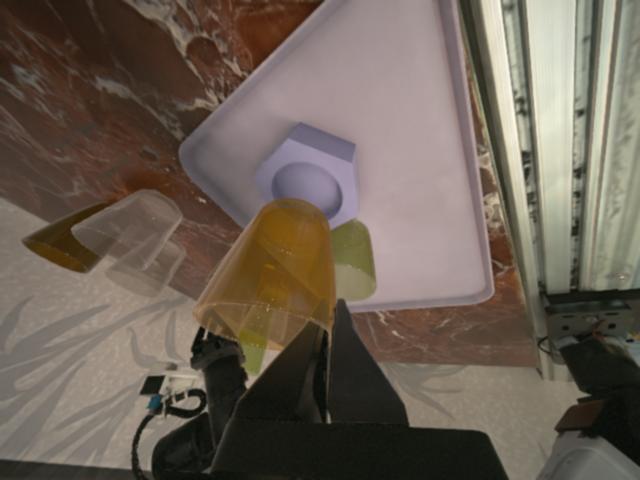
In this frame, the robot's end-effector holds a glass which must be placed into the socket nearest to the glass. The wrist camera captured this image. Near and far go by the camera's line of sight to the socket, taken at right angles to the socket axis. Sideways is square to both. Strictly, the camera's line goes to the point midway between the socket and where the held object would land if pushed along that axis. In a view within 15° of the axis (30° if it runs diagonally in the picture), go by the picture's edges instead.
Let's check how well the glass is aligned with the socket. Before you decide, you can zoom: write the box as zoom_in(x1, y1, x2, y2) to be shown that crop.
zoom_in(150, 150, 410, 410)
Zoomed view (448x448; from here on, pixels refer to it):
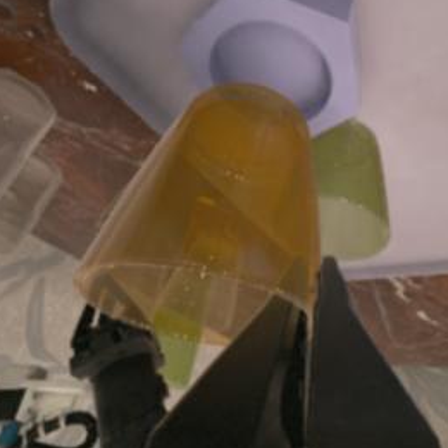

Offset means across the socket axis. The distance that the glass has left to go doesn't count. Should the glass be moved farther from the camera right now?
No

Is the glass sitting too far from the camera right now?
Yes

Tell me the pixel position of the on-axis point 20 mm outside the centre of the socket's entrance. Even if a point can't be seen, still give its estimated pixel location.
[260, 102]

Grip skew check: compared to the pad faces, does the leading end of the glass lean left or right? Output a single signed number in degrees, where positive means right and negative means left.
4.0

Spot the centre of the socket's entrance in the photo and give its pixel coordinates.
[269, 80]

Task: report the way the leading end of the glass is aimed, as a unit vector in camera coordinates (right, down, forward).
[0.10, -0.75, 0.65]

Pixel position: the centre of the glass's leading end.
[249, 127]

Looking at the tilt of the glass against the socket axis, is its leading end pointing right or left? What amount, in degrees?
left, 5.6°

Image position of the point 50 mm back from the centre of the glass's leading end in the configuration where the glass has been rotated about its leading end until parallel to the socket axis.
[216, 207]

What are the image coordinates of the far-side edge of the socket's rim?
[252, 120]

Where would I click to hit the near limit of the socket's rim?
[291, 27]

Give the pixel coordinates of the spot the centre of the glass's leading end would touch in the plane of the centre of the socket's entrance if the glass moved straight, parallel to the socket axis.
[264, 91]

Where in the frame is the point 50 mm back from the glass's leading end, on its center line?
[227, 210]
